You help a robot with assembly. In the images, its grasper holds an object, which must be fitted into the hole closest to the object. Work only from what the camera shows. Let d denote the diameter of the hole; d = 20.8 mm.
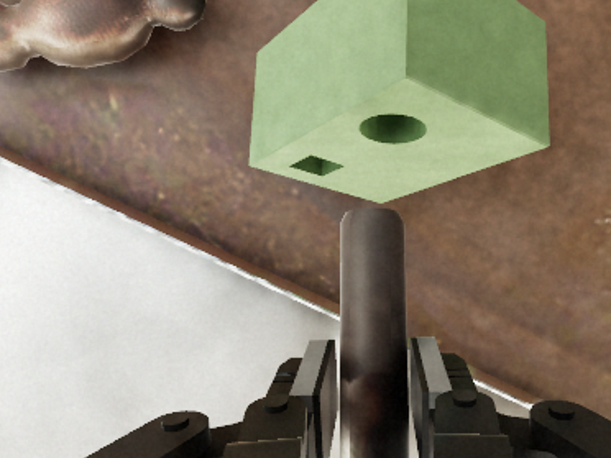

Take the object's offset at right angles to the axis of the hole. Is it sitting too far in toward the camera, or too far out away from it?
Too far in toward the camera
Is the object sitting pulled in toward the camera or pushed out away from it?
Pulled in toward the camera, 10 mm.
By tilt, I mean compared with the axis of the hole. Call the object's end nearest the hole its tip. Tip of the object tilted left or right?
Left
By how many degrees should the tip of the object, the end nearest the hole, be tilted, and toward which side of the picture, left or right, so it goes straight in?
2° to the right
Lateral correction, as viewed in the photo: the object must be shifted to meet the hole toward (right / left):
Right
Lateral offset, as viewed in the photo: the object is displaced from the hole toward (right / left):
Left
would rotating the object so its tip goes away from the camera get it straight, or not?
yes
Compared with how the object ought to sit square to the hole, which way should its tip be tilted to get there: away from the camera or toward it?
Away from the camera
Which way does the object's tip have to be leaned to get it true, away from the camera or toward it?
Away
